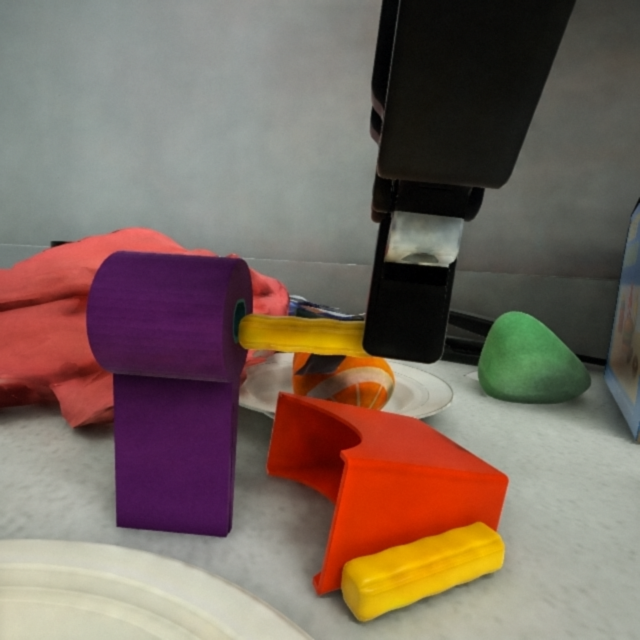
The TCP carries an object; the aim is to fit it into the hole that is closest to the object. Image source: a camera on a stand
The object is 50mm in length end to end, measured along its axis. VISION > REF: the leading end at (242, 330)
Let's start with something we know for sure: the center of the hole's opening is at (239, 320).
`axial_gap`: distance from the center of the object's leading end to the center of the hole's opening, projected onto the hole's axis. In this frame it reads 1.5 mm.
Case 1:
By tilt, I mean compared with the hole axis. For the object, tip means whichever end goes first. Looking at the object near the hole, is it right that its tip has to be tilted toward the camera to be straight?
Yes
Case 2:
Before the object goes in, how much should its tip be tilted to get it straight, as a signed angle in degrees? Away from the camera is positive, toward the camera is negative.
-3°
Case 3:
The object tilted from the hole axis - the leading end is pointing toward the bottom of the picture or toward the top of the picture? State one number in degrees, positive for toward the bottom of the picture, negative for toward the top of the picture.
0
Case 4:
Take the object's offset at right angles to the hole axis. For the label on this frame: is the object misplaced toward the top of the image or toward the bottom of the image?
Bottom
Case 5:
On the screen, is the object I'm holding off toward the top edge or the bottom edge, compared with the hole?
bottom
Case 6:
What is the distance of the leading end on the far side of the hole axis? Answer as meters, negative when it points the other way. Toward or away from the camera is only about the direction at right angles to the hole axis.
-0.0018
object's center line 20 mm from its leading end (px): (305, 334)
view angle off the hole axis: 76°
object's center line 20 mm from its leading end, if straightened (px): (305, 334)
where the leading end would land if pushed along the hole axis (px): (237, 329)
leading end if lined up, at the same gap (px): (244, 320)
